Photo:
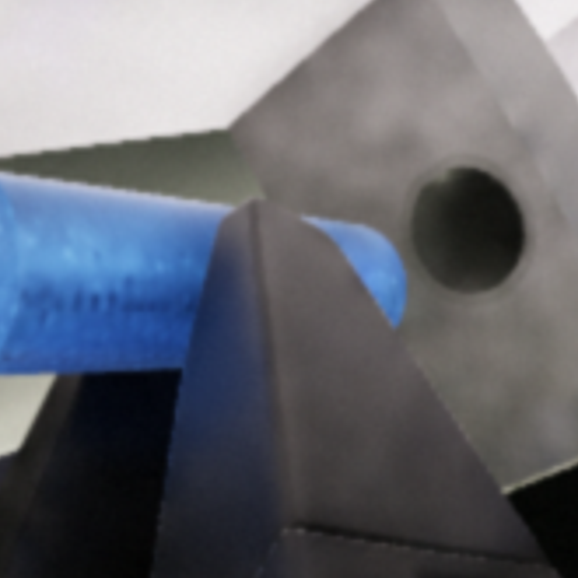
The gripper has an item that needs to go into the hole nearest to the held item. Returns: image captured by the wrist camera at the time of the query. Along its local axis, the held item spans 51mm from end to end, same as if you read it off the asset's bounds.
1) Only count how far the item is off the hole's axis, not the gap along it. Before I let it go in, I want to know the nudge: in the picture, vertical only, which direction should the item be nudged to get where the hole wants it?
Up

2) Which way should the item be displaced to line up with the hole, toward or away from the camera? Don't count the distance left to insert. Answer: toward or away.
toward

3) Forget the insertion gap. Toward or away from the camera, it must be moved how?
Toward the camera

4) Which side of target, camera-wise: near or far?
Far.

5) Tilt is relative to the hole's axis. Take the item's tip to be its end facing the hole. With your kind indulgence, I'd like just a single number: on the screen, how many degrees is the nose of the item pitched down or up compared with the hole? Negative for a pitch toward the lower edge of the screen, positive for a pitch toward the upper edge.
-12°

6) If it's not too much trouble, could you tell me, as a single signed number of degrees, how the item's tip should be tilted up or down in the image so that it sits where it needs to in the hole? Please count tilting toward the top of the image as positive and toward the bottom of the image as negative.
+12°

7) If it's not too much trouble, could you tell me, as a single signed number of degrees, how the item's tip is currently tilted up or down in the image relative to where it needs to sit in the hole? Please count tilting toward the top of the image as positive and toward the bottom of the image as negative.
-12°

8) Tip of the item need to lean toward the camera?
Yes

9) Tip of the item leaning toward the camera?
No
